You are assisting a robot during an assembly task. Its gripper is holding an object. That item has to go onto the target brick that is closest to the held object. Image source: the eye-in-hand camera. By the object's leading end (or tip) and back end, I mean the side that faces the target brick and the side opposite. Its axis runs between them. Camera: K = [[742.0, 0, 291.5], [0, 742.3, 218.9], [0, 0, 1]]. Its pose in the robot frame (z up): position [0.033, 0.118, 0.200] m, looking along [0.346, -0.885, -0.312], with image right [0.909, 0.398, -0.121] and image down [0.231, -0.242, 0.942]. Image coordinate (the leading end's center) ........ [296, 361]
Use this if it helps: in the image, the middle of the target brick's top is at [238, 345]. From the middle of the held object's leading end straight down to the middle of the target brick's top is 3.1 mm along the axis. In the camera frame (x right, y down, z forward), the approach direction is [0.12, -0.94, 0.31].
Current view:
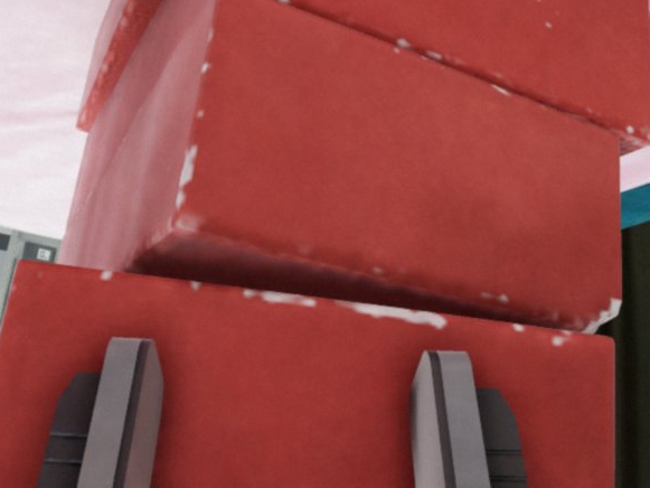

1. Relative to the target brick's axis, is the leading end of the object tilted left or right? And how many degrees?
0°

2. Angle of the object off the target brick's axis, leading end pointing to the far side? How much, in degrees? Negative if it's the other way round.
-1

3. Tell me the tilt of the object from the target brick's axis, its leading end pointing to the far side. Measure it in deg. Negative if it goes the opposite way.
-1

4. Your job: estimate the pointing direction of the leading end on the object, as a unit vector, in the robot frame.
[0.00, 0.02, -1.00]

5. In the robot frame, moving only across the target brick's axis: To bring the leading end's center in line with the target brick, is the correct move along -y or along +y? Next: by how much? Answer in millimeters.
-y, 7.6 mm

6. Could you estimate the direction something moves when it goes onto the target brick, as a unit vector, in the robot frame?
[0.00, 0.00, -1.00]

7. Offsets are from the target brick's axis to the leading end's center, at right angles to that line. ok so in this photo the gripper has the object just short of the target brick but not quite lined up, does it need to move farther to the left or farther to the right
farther to the left

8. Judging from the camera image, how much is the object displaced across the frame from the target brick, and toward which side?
21.0 mm toward the right

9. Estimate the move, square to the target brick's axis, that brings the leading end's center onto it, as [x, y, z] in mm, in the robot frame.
[-19.6, -7.6, 0.0]

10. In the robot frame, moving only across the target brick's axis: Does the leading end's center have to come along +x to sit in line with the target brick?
no

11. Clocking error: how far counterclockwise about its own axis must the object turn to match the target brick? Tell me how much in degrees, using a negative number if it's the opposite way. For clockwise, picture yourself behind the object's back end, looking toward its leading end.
-22

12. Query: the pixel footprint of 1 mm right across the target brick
2.9

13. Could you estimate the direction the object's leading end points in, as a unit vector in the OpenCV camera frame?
[0.13, -0.95, 0.29]

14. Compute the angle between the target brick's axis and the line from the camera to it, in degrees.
82°

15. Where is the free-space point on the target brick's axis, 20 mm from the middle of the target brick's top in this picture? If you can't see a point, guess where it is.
[229, 403]

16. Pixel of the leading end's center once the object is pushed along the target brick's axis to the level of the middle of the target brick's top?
[297, 352]

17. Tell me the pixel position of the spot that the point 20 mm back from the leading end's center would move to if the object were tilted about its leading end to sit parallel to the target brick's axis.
[289, 421]
